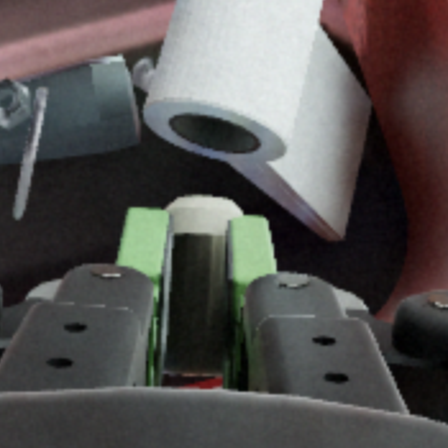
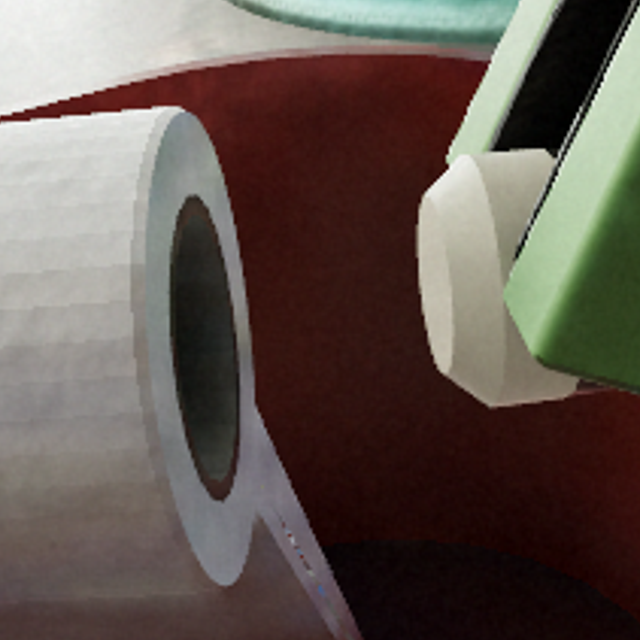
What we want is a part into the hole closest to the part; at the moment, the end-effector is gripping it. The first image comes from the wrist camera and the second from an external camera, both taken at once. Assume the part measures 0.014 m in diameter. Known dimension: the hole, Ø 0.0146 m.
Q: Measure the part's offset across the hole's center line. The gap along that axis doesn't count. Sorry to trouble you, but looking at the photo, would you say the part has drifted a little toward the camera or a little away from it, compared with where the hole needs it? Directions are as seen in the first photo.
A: toward

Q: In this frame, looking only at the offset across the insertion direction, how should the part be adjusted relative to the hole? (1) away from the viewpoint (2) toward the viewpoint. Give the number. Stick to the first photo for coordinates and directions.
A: 1

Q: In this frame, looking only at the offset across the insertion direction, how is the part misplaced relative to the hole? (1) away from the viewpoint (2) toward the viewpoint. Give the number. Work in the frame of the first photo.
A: 2

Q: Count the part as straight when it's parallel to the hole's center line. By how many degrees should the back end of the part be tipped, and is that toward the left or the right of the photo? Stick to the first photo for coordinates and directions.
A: 12°, toward the left.

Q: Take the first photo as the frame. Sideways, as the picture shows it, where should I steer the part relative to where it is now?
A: Further left

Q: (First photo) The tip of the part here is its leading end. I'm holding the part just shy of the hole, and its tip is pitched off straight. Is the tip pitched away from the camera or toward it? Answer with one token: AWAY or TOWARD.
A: TOWARD

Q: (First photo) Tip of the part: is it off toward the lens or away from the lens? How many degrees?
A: Toward the lens, 5°

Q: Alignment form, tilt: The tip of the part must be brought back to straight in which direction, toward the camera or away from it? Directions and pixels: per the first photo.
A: The tip must be brought back 5° away from the camera.
